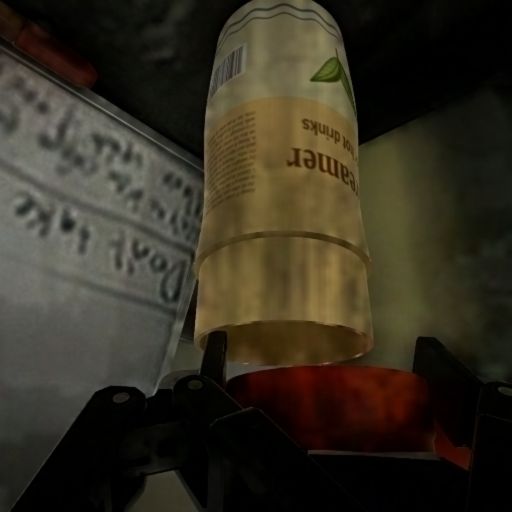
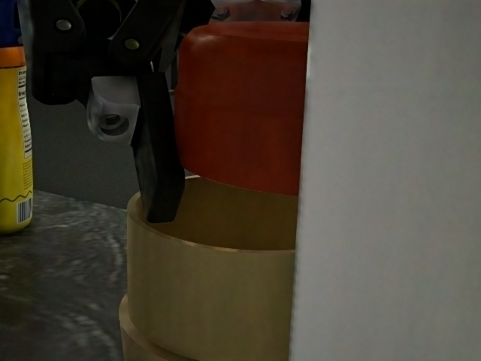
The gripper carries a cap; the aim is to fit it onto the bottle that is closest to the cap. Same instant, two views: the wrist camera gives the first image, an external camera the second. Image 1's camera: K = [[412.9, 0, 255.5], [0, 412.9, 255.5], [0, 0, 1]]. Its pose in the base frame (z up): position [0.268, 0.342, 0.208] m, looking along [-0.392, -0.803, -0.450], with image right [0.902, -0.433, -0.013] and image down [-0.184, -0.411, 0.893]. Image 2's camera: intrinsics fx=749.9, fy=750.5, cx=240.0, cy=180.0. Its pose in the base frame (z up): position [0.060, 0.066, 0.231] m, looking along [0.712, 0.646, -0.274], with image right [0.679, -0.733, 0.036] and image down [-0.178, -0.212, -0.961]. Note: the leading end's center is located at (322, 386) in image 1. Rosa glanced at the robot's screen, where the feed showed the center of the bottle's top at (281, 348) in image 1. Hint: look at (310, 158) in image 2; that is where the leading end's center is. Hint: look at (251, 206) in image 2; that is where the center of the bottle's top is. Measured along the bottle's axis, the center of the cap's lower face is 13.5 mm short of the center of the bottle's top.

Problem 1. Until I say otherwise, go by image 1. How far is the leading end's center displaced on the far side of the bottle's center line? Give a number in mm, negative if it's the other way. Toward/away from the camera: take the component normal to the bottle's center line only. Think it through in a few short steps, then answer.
Image 1: leading end at (322, 386), bottle at (281, 348)
Image 2: leading end at (310, 158), bottle at (251, 206)
Let g be the gap along the axis, d the offset away from image 1's camera, and s the offset to the right in image 1
s ≈ 14.9 mm
In image 1 it looks 14.1 mm out along the axis: 0.97 g + 0.24 d - 0.01 s = 14.1
In image 2 it looks 13.7 mm out along the axis: 0.95 g - 0.27 d + 0.15 s = 13.7
Solving: g = 13.5 mm, d = 4.9 mm
Final answer: 4.9
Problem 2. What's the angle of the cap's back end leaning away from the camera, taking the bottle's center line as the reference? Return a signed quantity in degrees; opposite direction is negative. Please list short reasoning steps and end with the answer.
If it were straight, the cap would be seen about 81° from end-on
It's seen about 81° from end-on
Its back end leans 81 - 81 = 0°
Final answer: 0
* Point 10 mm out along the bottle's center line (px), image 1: (282, 374)
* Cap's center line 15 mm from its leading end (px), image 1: (324, 429)
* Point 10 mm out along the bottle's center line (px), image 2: (253, 171)
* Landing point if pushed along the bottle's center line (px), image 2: (307, 205)
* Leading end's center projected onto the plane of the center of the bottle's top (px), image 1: (320, 350)
